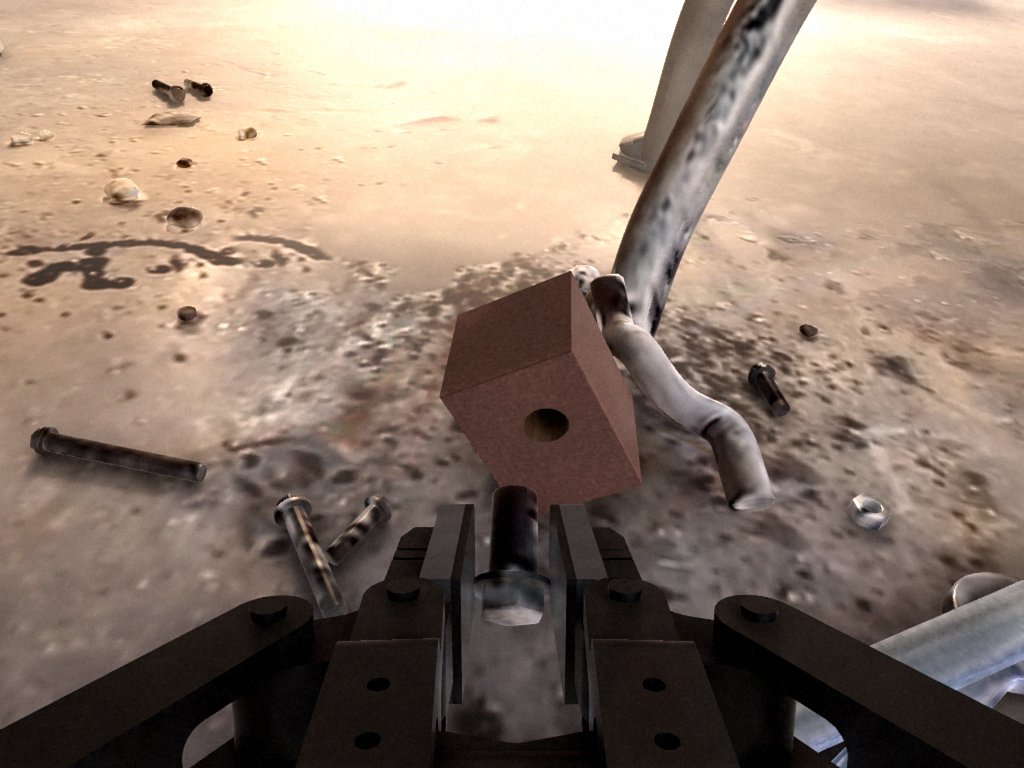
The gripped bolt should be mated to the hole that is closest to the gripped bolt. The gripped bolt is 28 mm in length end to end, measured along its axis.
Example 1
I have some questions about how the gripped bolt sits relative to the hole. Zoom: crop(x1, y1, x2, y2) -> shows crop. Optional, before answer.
crop(330, 310, 660, 640)
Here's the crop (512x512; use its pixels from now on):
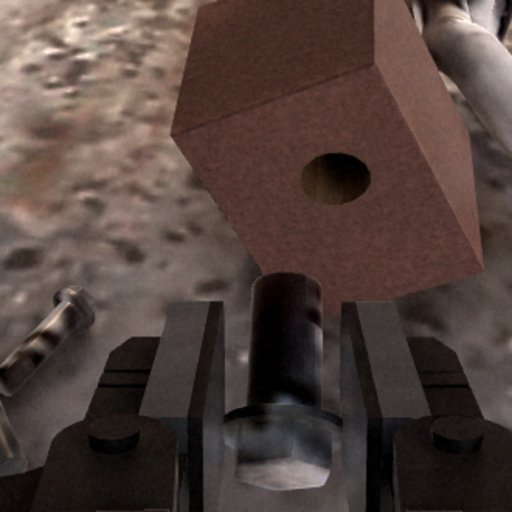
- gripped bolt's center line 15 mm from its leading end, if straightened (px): [281, 367]
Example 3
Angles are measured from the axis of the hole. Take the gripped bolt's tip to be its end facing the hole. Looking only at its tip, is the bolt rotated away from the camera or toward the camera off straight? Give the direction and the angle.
Toward the camera, 16.6°
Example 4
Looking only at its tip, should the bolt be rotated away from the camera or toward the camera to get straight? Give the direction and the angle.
Away from the camera, 16.6°
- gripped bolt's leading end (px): [287, 286]
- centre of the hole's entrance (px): [335, 179]
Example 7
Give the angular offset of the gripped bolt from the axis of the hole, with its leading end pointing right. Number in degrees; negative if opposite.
-1.1
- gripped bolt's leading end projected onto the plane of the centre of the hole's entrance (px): [297, 167]
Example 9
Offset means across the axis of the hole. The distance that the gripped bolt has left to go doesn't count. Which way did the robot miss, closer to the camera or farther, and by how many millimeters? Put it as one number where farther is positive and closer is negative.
-2.0 mm
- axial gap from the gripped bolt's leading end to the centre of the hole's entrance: 27.3 mm
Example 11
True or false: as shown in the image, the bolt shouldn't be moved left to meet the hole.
True
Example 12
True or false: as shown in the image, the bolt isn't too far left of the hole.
False
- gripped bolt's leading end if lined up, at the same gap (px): [330, 299]
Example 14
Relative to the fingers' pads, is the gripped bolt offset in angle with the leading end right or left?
right
